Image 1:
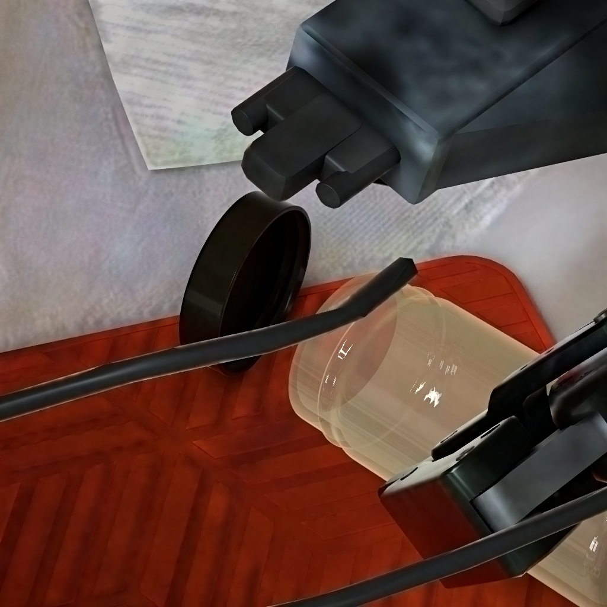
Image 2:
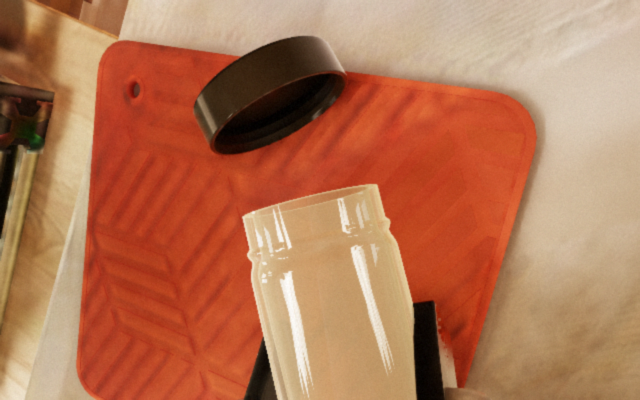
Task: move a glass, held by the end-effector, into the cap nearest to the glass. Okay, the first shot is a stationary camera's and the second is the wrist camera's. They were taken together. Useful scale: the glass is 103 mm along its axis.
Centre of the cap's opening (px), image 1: (265, 291)
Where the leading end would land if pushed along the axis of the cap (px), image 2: (270, 126)
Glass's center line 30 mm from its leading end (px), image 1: (432, 399)
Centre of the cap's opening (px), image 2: (281, 117)
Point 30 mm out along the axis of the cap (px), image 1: (362, 334)
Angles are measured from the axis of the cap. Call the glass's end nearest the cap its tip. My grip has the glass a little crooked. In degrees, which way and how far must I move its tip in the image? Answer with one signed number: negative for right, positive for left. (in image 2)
14.5°
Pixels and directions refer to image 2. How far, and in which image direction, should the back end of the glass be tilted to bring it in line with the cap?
14.5° to the right
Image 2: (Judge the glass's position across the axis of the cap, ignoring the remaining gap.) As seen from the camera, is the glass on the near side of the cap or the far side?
far
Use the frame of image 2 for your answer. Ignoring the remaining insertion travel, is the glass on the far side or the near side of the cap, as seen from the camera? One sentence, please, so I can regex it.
It is on the far side.
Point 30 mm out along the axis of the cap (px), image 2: (324, 198)
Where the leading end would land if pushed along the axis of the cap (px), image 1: (255, 306)
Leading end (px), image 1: (347, 346)
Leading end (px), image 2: (310, 201)
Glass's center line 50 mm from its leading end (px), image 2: (346, 354)
